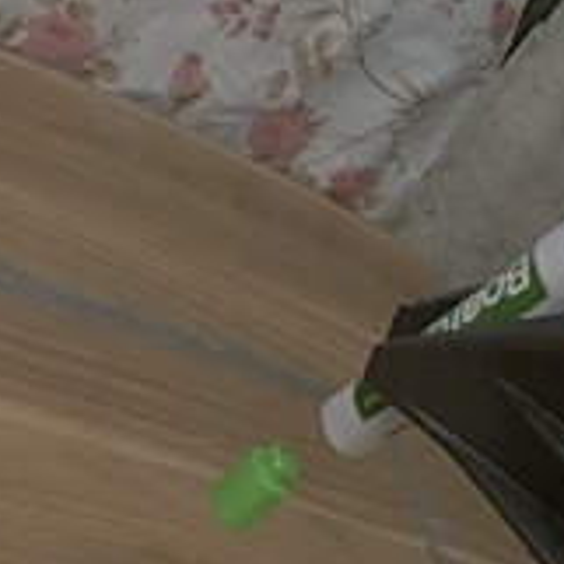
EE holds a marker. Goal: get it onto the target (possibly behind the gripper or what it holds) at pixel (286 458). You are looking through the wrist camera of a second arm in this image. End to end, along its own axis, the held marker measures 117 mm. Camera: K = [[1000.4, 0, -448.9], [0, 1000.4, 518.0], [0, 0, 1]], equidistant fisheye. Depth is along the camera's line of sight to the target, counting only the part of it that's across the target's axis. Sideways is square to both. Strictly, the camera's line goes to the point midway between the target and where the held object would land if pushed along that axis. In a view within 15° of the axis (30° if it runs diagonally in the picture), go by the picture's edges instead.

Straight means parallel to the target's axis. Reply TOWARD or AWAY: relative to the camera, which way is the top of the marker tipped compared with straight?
TOWARD

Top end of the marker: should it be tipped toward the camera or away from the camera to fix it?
away

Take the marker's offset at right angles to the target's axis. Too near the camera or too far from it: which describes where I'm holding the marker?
Too near the camera.

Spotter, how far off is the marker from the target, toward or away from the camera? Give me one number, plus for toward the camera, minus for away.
+3.8 mm

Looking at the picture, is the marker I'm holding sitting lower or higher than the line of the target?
lower

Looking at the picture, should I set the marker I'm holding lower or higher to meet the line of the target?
higher

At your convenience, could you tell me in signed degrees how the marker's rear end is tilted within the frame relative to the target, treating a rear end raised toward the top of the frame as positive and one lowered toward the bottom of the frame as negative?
-7°

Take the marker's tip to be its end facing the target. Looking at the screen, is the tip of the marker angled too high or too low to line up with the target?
Too high

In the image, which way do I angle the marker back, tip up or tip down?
Tip down
